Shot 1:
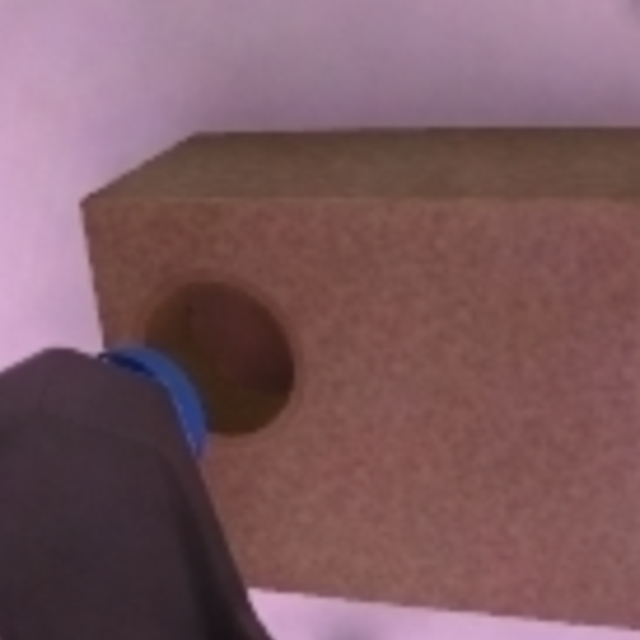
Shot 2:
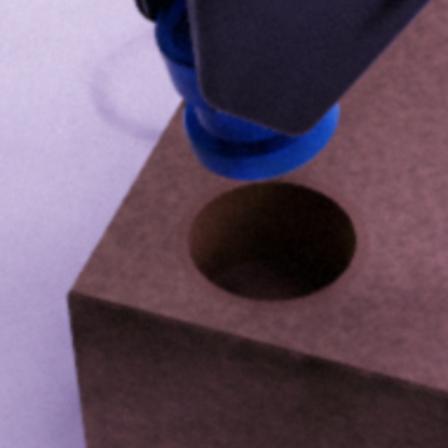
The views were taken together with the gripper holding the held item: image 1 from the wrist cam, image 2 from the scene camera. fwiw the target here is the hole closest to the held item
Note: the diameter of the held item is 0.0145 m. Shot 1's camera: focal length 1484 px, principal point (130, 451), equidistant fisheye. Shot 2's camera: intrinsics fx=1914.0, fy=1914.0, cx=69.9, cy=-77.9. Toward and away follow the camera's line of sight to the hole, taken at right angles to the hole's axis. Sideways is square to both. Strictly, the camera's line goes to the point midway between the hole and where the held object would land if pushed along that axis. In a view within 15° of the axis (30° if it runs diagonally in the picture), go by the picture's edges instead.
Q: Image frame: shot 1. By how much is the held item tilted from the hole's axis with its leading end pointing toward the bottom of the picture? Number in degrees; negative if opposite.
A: 13
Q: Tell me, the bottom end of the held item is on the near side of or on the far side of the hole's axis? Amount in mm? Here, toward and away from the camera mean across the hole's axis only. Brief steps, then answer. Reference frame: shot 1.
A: Shot 1: leading end at (143, 422), hole at (217, 359)
Shot 2: leading end at (264, 125), hole at (271, 239)
Let g be the gap along the axis, d the offset away from shot 1's camera, and s the offset downward in shot 1
s ≈ -0.4 mm
In shot 1 it looks 8.9 mm out along the axis: 0.55 g + 0.83 d = 8.9
In shot 2 it looks 10.7 mm out along the axis: 0.71 g - 0.67 d + 0.22 s = 10.7
Solving: g = 15.6 mm, d = 0.4 mm
=> far side, 0.4 mm
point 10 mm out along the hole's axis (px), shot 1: (174, 399)
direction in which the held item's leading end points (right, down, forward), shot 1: [0.60, -0.24, 0.76]
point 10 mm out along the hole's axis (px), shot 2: (268, 164)
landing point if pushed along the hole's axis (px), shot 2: (269, 242)
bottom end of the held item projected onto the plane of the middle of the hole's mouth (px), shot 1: (212, 359)
